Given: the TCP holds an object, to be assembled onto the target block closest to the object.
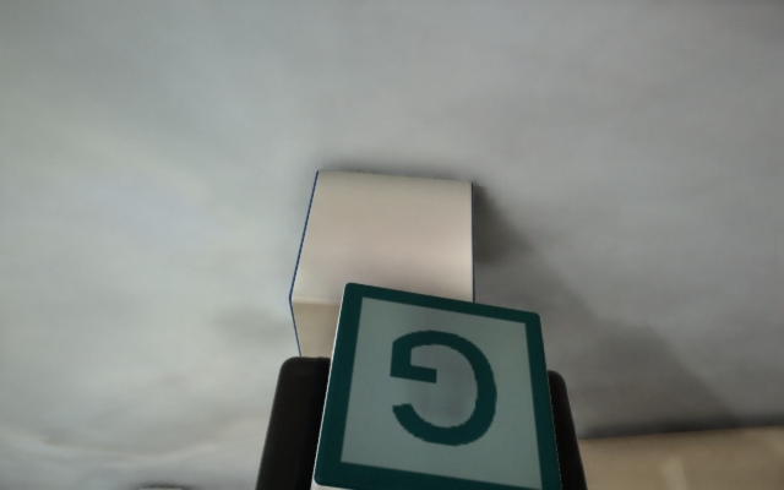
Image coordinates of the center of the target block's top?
(379, 352)

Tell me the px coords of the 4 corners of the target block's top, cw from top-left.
(285, 298), (477, 314), (454, 395), (302, 381)

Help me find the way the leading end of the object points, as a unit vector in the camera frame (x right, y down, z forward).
[0.07, -0.73, 0.68]

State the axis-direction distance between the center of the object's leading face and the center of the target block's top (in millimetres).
1.8

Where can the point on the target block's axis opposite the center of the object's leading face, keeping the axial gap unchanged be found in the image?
(378, 361)

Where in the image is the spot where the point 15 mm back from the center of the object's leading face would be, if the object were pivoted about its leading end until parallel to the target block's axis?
(419, 437)

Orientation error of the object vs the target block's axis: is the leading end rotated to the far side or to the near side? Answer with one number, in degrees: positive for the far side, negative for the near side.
5

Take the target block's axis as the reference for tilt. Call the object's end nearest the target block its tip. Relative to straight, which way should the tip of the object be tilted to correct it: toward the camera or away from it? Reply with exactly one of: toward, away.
toward

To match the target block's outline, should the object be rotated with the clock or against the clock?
against

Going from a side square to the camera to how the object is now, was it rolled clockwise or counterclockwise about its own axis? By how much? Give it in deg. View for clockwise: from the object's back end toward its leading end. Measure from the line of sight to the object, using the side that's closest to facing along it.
11° clockwise

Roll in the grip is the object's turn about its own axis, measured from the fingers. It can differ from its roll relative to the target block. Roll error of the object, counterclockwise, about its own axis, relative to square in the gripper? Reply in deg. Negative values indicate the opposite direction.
-8

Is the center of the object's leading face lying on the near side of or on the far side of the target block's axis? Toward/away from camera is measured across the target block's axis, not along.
near side

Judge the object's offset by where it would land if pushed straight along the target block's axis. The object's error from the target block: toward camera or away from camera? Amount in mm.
Toward camera, 5.9 mm.

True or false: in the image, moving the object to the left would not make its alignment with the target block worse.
True

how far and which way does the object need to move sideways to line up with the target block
7.6 mm left

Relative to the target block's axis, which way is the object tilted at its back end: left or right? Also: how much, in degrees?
0°
